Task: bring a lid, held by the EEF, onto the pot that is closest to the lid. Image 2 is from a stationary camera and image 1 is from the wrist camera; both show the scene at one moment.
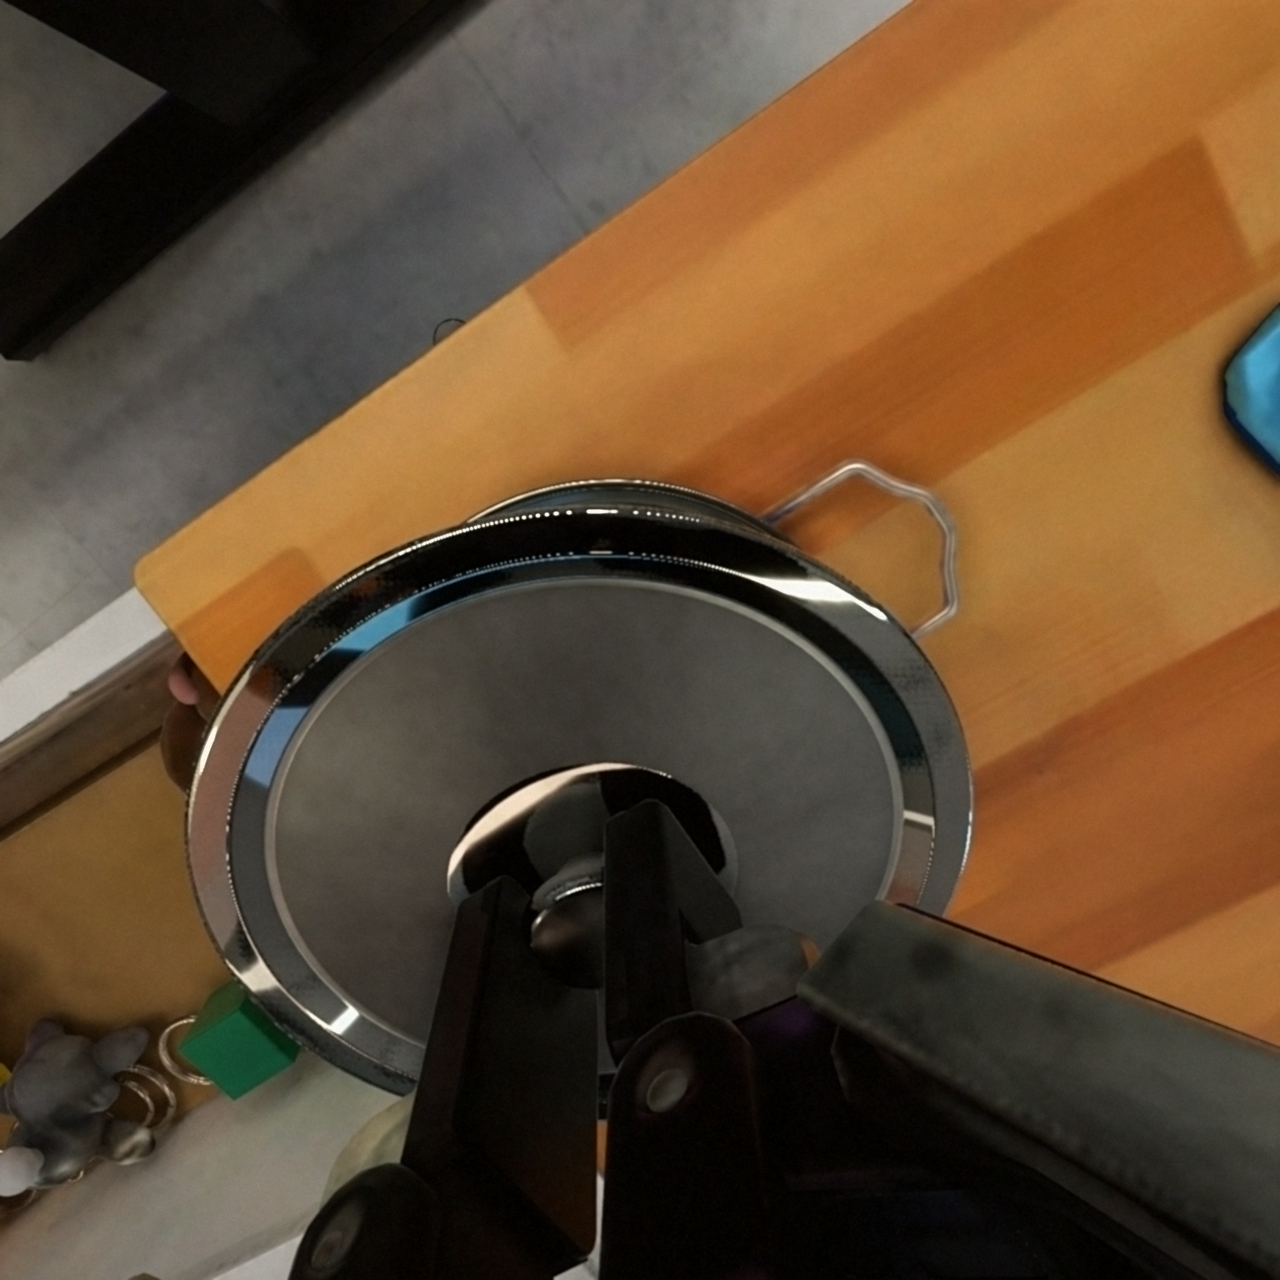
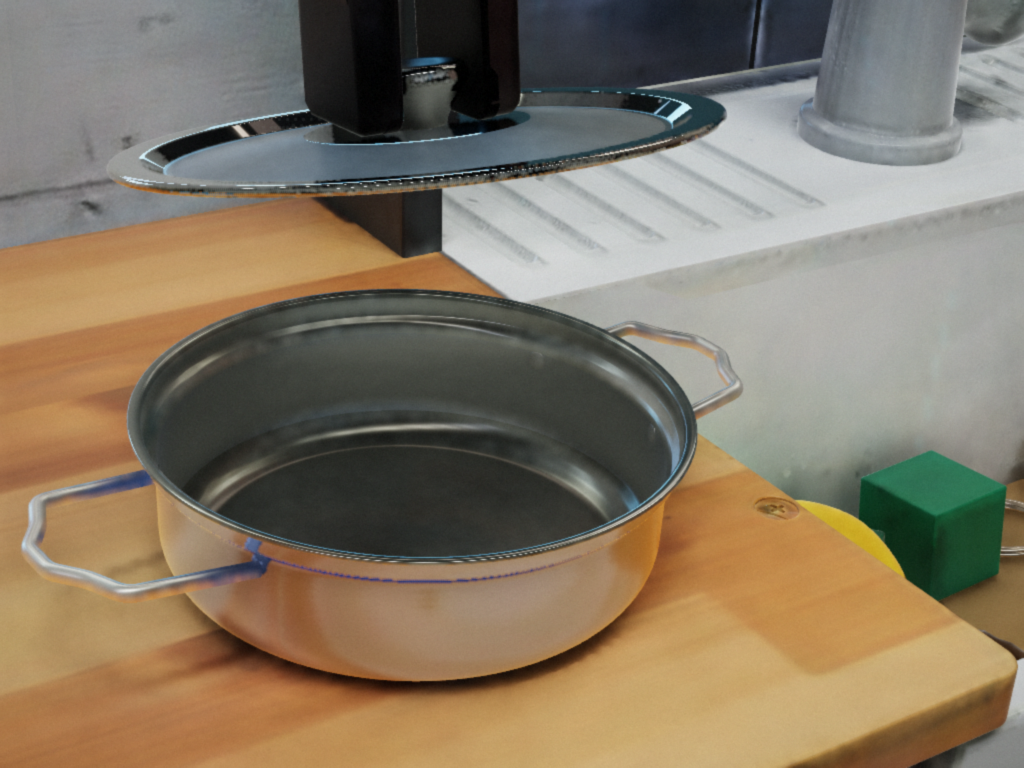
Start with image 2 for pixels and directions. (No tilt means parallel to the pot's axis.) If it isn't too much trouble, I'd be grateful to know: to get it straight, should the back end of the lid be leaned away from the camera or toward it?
Toward
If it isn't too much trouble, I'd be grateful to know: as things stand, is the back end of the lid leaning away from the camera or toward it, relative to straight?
Away
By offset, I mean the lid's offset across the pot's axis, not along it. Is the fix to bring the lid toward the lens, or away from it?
Away from the lens, 5.8 mm.
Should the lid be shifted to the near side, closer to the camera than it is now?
No
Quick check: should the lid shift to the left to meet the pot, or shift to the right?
It should shift to the right.
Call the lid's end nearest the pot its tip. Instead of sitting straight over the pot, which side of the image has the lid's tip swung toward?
Right
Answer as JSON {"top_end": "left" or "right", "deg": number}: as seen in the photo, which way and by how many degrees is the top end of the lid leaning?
{"top_end": "left", "deg": 7}
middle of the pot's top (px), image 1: (616, 750)
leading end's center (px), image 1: (594, 860)
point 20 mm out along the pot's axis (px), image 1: (608, 798)
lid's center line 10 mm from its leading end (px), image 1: (597, 916)
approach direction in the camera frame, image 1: [0.05, -0.27, 0.96]
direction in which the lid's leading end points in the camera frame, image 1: [-0.09, -0.47, 0.88]
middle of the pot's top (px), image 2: (414, 406)
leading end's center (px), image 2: (418, 149)
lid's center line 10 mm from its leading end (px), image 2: (412, 87)
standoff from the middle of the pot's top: 50.3 mm
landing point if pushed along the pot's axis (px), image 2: (409, 422)
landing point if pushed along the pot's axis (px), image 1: (620, 721)
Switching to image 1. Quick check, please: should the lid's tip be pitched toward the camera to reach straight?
No
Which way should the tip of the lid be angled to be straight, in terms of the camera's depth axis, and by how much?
Away from the camera, 11°
